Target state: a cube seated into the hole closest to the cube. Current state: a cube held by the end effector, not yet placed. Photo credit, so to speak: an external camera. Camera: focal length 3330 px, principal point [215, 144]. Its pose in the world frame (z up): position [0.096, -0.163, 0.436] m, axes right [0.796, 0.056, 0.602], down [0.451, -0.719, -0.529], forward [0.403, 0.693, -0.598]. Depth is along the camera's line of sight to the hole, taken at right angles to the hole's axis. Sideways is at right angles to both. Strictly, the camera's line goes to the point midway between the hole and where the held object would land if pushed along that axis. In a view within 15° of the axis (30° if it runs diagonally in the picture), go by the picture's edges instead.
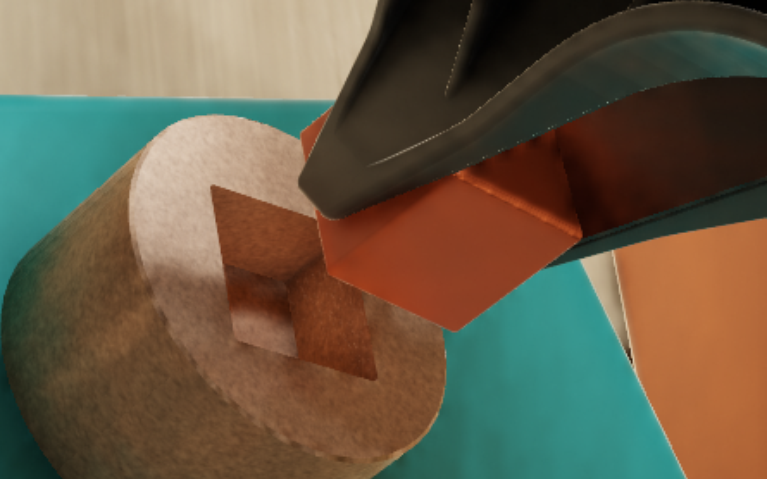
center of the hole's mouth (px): [294, 283]
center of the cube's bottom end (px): [375, 234]
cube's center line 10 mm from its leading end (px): [418, 200]
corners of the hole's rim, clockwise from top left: [209, 183], [349, 229], [378, 382], [234, 339]
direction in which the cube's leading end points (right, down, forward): [-0.66, 0.55, 0.51]
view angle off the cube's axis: 61°
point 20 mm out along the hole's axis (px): [370, 220]
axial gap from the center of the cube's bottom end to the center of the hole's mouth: 15.5 mm
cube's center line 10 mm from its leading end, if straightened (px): [414, 202]
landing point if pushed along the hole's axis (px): [316, 282]

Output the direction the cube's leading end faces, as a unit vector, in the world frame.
[-0.08, -0.08, -0.99]

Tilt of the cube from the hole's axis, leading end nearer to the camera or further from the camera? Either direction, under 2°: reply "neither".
nearer

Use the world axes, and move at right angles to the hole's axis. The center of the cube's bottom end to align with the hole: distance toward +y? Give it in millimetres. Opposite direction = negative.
-2.8

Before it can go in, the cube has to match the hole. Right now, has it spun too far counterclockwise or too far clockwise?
clockwise

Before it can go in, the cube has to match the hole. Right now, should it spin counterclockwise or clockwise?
counterclockwise

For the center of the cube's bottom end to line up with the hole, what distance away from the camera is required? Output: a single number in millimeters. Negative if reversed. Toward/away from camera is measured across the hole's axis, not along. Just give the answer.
-4.8

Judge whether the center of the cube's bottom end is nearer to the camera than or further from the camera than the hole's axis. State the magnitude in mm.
further, 4.8 mm

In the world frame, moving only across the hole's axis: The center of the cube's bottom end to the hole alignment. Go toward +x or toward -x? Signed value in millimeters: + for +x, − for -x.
-4.5

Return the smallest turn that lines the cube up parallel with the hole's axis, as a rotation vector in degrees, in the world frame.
[5, -4, 0]
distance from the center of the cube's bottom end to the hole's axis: 5.3 mm
